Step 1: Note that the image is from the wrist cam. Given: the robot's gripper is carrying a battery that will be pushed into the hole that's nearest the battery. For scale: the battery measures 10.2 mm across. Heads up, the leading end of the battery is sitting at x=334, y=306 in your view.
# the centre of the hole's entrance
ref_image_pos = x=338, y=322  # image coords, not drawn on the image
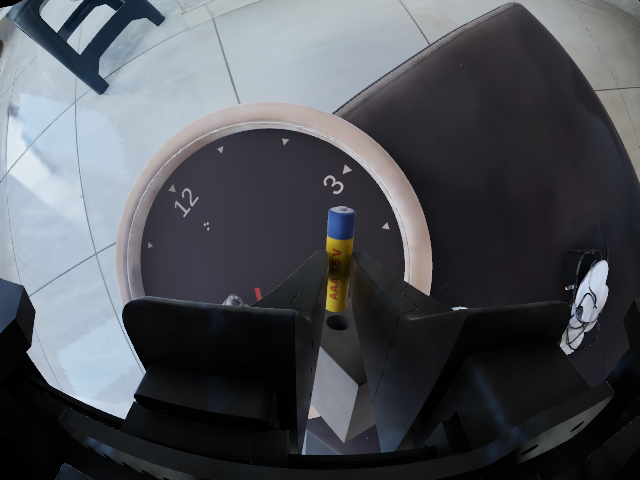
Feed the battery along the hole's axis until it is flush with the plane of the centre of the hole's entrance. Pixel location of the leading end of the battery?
x=333, y=318
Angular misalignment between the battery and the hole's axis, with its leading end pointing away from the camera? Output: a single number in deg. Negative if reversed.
0
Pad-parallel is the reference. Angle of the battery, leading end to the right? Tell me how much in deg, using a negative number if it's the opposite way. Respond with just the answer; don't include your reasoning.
0
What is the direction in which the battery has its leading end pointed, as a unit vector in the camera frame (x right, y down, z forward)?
[-0.04, 0.93, 0.37]
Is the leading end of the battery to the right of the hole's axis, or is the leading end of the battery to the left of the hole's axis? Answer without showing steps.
Left
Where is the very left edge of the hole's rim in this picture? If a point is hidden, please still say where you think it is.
x=326, y=321
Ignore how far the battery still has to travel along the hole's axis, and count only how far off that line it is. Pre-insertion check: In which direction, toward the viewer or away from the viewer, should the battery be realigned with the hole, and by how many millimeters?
Toward the viewer, 3 mm
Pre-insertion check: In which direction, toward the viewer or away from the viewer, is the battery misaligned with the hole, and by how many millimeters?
Away from the viewer, 3 mm
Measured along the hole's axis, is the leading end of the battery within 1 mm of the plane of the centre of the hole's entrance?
No
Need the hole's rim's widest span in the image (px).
25 px
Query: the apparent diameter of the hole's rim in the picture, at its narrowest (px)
15 px
